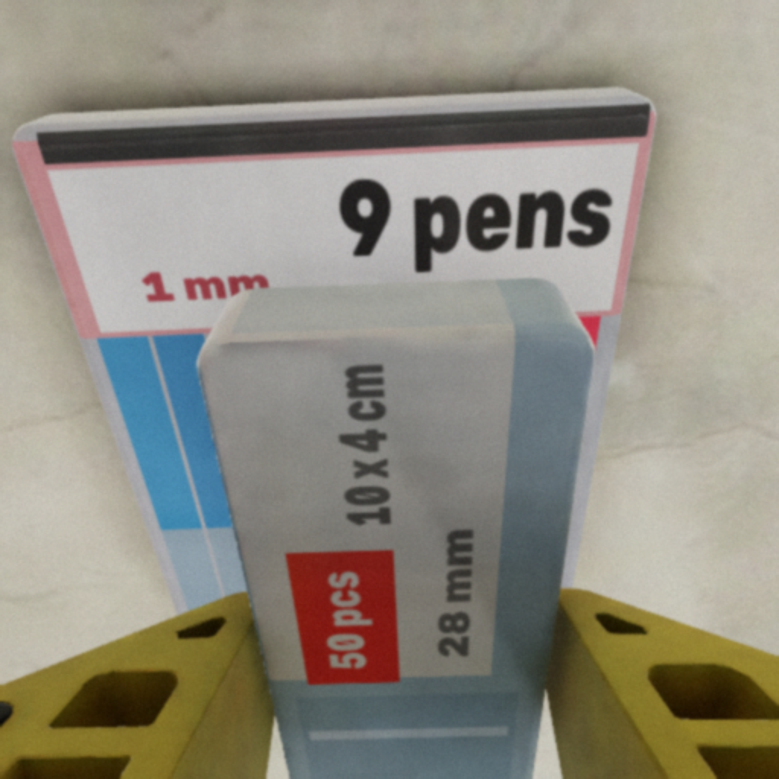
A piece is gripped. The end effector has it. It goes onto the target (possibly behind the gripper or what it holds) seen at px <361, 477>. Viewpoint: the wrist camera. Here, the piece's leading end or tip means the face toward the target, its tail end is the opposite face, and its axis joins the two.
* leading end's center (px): (404, 592)
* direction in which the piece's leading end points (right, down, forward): [0.00, -0.52, 0.86]
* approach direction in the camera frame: [-0.01, -0.54, 0.84]
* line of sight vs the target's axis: 41.0°
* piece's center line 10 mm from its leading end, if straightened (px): (407, 652)
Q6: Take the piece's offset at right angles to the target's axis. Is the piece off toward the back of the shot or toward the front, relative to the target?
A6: Toward the front
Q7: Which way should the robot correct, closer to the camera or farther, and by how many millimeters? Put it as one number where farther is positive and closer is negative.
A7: +8.5 mm
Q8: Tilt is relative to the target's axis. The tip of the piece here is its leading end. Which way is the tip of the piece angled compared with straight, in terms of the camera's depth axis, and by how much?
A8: Away from the camera, 1.9°
